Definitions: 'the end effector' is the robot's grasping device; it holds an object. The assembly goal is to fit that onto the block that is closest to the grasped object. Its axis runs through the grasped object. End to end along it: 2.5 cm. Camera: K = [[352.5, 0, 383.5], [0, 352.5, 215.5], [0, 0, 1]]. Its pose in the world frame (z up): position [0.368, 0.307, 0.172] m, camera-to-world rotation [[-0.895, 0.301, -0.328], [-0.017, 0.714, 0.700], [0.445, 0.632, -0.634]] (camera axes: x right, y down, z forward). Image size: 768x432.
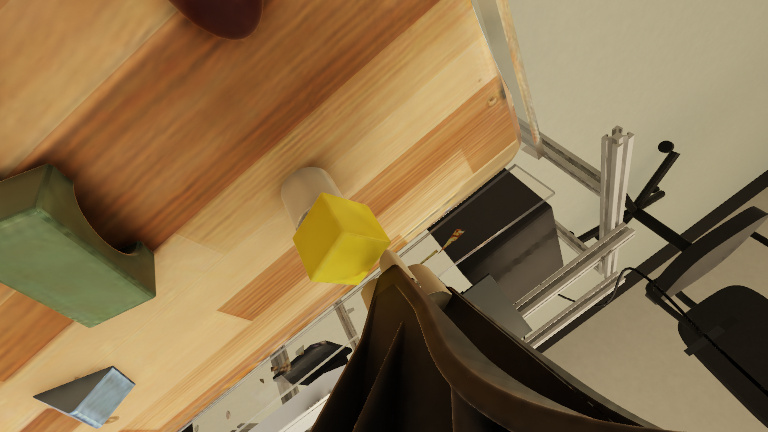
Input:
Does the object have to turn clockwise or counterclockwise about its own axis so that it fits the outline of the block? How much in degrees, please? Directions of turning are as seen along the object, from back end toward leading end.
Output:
counterclockwise, 2°
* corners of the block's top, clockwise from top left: (345, 233), (393, 242), (359, 286), (310, 282)

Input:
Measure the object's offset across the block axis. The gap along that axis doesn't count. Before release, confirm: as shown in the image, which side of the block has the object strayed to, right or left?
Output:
Right

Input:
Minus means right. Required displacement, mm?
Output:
12.1 mm

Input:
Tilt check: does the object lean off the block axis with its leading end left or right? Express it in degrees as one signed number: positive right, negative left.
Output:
1

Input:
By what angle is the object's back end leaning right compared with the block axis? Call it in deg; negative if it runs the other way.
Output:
-1

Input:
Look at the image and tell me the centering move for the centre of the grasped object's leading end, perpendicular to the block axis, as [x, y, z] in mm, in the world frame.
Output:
[14.6, -6.3, 0.0]
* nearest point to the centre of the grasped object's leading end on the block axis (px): (364, 284)

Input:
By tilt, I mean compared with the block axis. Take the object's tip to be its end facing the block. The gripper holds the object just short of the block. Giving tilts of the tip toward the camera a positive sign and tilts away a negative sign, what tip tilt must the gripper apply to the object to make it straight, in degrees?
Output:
+27°
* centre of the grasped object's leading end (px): (395, 280)

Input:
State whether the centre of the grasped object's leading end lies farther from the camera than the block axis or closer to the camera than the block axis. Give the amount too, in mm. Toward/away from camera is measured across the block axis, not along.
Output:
farther, 10.4 mm

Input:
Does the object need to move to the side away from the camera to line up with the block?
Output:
No
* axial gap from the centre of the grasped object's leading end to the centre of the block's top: 13.1 mm

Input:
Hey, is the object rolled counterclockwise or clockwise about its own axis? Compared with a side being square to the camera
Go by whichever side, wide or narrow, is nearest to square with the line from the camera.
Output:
counterclockwise

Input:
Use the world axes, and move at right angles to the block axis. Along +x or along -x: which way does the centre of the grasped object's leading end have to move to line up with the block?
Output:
+x

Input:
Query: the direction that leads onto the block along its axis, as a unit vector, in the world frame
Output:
[0.00, 0.00, -1.00]
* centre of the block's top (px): (352, 262)

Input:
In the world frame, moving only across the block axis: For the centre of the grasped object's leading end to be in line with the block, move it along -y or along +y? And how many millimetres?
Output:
-y, 6.3 mm
